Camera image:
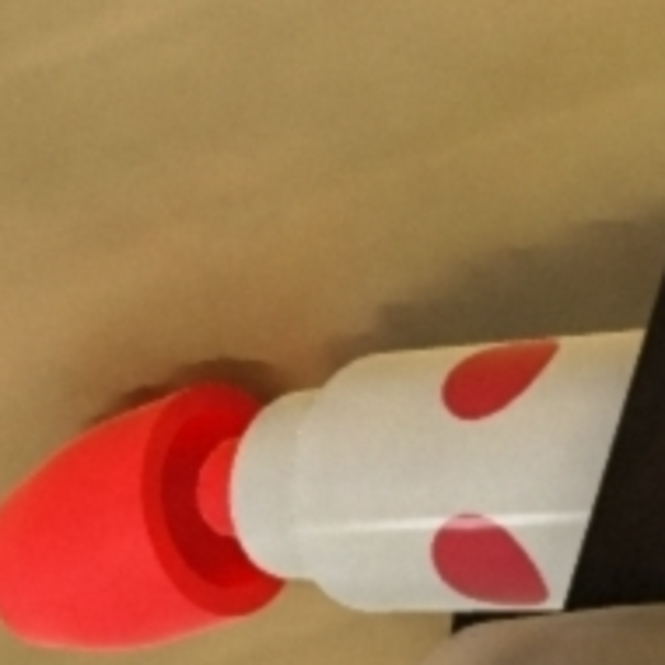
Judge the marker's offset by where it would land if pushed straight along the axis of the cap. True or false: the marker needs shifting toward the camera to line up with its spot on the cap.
False

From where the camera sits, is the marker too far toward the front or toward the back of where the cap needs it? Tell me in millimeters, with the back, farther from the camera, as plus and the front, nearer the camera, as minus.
-4.6 mm

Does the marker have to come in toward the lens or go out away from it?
out

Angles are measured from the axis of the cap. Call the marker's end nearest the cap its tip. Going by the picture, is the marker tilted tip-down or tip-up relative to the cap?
tip-up

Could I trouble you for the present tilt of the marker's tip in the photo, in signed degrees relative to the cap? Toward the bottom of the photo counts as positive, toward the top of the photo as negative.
-12°

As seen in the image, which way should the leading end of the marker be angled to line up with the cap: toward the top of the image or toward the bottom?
bottom

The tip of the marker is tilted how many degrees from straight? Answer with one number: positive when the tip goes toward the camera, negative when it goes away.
-8°

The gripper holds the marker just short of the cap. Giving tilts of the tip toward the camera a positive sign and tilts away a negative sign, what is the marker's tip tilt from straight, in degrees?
-8°

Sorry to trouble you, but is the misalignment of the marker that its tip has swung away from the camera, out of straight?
Yes
